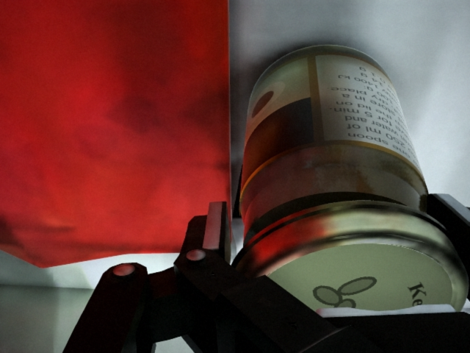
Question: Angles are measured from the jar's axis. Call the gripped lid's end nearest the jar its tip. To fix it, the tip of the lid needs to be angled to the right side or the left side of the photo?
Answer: It needs to be angled to the right side.

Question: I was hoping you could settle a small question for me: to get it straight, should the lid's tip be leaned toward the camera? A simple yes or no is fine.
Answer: Yes

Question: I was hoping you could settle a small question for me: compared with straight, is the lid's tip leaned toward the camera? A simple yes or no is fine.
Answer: No

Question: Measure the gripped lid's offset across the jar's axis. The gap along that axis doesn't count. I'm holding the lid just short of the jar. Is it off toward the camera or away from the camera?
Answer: It's off toward the camera.

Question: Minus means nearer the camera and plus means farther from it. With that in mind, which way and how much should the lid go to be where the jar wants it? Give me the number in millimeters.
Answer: +4.9 mm

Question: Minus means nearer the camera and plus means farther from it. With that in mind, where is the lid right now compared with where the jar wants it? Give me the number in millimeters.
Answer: -4.9 mm
